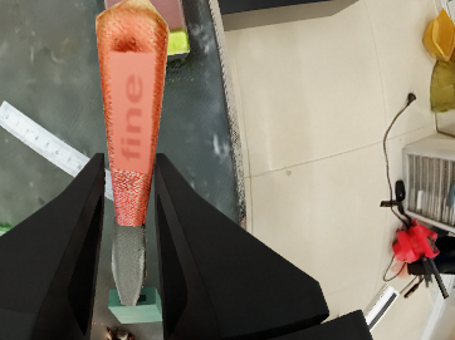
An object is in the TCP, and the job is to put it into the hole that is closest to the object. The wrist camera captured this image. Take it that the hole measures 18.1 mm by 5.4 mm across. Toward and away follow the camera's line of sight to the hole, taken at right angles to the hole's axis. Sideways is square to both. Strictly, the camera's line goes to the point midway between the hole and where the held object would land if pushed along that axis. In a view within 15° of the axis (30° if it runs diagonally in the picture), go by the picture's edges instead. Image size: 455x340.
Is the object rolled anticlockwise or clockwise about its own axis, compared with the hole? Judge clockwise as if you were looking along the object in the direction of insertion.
Clockwise
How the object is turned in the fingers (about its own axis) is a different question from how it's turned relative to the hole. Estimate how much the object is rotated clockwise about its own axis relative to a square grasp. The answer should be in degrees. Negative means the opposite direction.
11
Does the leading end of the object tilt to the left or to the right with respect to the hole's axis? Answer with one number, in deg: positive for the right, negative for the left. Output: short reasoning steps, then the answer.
Leading end at (128, 305)
50 mm back along its center line: (129, 271)
If it were straight, that would be at (107, 272)
The difference has a component of 19.6 px to the right
At about 1.88 px/mm, that's 19.6 / 1.88 = 10.4 mm
Its tail end leans asin(10.4 / 50) = 12° that way, so its leading end points to the left
So: -12
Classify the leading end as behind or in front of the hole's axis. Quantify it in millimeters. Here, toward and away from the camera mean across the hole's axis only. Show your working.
Leading end at (128, 305), hole at (132, 298)
Gap along the axis ≈ 4.3 mm
Pushed straight in, it lands at (129, 307)
Its miss has a component of 5.8 px toward the viewer
Scale that way ≈ 1.27 px/mm
Offset = 5.8 / 1.27 = 4.6 mm
So: In front, 4.6 mm
